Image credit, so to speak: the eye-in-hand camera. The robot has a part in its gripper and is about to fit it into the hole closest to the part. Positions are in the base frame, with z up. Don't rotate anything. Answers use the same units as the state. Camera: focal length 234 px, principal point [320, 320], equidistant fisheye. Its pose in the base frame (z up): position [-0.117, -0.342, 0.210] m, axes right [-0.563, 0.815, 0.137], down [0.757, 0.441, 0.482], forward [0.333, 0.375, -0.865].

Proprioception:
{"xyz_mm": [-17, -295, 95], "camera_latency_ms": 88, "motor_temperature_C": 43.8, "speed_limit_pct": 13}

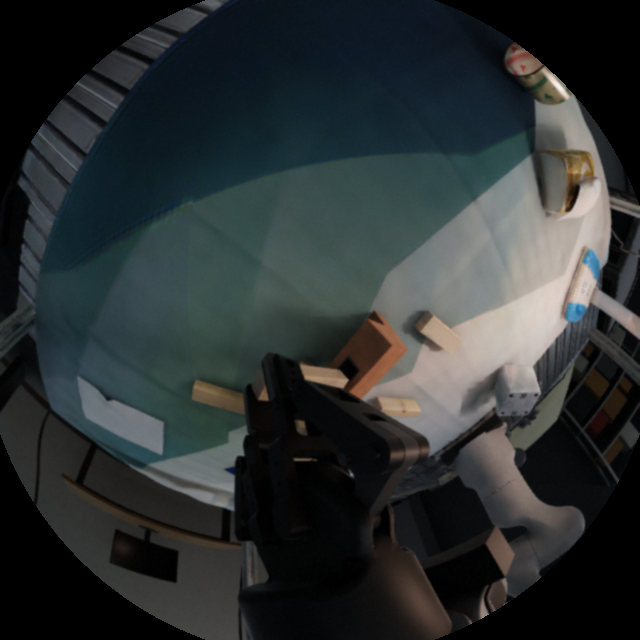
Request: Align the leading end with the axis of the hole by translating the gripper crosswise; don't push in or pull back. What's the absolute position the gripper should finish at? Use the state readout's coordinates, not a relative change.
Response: [-26, -297, 91]
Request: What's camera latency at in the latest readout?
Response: 88 ms
